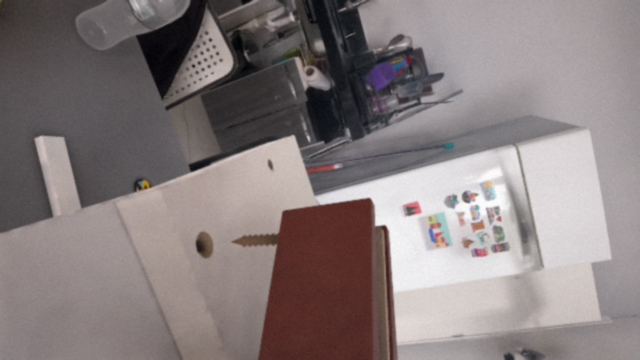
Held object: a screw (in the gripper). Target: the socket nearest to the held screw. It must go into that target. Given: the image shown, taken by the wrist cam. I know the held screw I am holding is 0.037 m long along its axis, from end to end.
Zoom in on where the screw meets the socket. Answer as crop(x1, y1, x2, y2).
crop(160, 180, 290, 310)
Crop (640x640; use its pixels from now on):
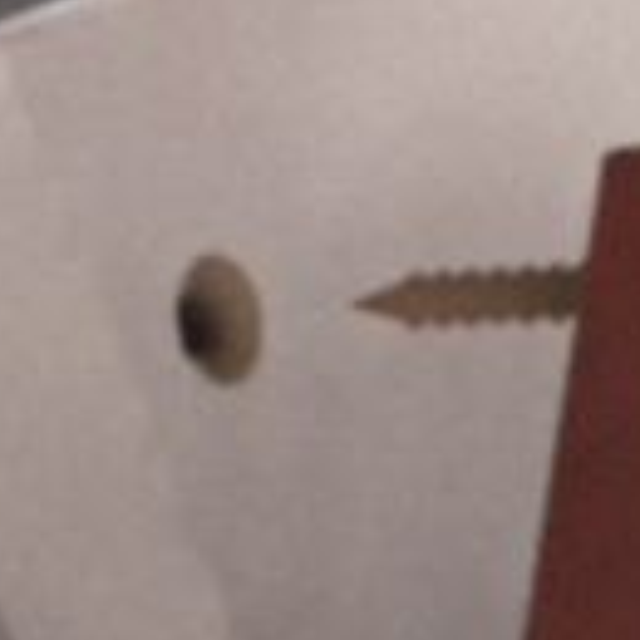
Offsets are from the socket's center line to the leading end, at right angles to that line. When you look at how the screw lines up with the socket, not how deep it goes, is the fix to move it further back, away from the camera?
No
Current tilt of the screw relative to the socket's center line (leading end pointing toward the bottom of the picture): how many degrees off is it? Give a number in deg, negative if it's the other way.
-8
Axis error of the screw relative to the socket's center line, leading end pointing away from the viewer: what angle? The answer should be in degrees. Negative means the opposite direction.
1
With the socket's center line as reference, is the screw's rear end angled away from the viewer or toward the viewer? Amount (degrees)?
toward, 1 degree
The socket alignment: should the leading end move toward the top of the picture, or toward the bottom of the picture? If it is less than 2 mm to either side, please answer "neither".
neither
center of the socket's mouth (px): (221, 319)
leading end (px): (346, 304)
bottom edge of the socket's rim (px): (231, 376)
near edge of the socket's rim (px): (184, 327)
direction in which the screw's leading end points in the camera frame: [-0.94, 0.10, 0.32]
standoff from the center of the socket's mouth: 5.8 mm
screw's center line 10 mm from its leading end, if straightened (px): (495, 271)
